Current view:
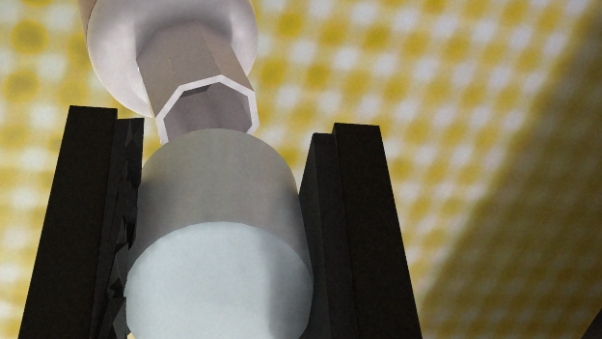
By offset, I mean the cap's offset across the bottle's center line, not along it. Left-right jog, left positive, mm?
-3.8 mm
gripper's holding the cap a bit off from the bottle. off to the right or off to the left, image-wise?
to the left
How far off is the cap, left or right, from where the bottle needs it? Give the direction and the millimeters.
3.8 mm left
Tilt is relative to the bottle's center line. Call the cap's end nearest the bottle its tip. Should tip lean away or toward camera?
toward
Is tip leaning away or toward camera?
away
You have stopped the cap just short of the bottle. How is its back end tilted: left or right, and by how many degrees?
Left, 10°
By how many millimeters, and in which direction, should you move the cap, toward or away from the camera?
7.7 mm away from the camera
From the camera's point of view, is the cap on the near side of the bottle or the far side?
The near side.
